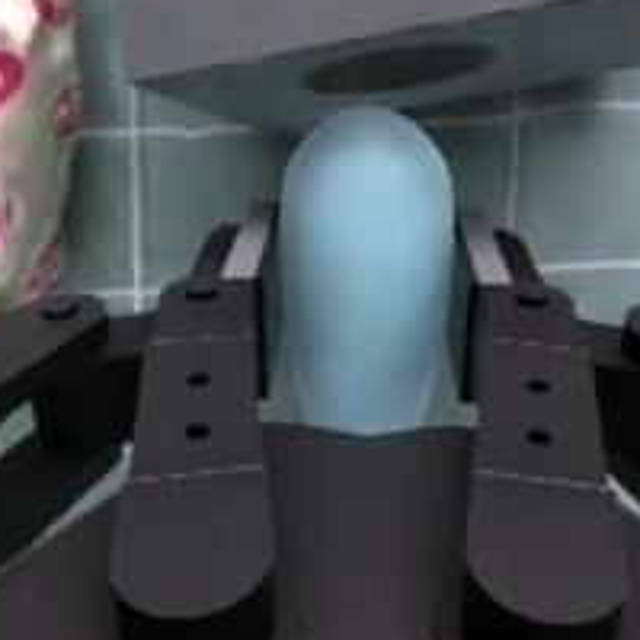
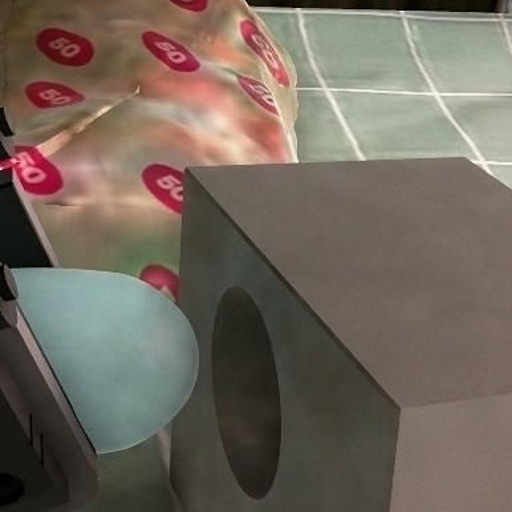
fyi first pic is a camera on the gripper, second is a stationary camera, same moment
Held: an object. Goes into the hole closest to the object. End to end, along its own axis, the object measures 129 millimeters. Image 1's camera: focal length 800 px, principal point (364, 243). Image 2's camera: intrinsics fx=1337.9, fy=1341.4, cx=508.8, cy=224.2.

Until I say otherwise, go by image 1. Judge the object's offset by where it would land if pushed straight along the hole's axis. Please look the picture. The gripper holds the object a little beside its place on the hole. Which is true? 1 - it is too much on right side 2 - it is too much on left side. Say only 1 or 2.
2
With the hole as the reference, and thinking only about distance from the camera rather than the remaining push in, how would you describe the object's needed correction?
Further from the camera
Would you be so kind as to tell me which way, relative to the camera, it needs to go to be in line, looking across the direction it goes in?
Away from the camera
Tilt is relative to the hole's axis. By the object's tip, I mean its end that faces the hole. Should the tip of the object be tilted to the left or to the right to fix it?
The tip should be tilted to the left.
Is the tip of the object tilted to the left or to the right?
The tip is tilted to the right.
